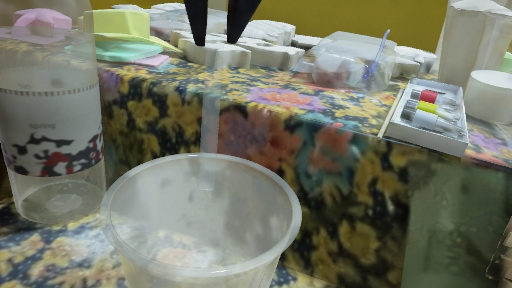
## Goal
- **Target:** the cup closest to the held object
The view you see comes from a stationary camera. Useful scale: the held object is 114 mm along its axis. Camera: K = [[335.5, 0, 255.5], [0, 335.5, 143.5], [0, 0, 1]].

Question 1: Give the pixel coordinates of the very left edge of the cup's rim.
(112, 195)
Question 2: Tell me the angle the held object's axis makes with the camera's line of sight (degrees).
69.4°
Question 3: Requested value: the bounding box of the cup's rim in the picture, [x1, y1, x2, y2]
[109, 155, 293, 266]
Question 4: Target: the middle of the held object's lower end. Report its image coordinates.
(206, 190)
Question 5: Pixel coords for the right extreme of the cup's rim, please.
(292, 200)
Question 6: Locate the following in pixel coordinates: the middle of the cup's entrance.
(205, 198)
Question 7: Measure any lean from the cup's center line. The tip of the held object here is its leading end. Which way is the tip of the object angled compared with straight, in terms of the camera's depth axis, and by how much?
Toward the camera, 14.3°
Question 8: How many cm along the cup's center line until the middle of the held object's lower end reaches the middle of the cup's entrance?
0.18 cm
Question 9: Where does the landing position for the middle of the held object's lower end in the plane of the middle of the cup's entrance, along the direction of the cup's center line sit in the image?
(206, 193)
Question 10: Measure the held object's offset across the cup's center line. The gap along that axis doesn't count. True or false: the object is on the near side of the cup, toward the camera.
False
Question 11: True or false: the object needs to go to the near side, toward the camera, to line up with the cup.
True
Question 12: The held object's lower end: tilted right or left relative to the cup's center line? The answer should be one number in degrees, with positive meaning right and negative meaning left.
-0.2
